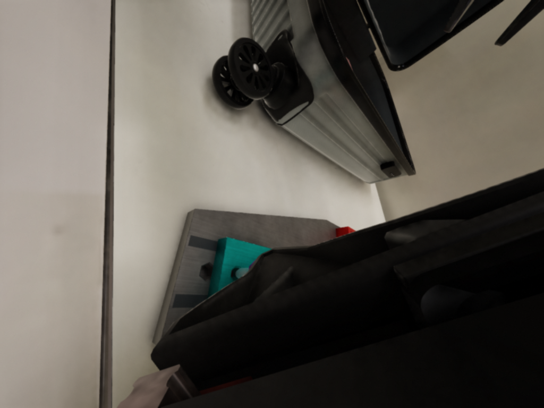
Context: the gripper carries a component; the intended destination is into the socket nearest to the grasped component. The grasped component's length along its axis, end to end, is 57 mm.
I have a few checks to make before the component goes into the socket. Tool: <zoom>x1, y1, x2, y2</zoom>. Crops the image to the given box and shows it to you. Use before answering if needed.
<zoom>180, 220, 280, 320</zoom>
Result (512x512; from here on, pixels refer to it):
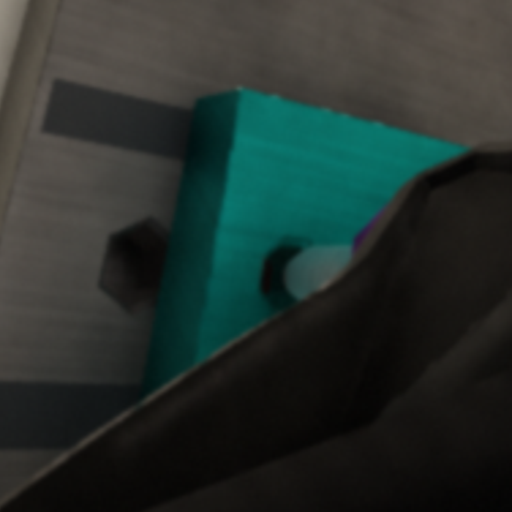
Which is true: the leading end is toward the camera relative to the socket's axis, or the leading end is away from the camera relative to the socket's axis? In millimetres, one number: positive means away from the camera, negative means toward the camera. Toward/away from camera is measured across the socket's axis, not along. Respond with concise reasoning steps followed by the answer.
Leading end at (297,275), socket at (292,276)
Gap along the axis ≈ 3.9 mm
Pushed straight in, it lands at (282,275)
Its miss has a component of 10.1 px toward the camera
Scale that way ≈ 5.54 px/mm
Offset = 10.1 / 5.54 = 1.8 mm
So: -1.8
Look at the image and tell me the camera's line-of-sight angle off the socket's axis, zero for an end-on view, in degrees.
35°
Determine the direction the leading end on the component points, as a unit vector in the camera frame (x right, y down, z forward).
[-0.70, 0.24, 0.67]
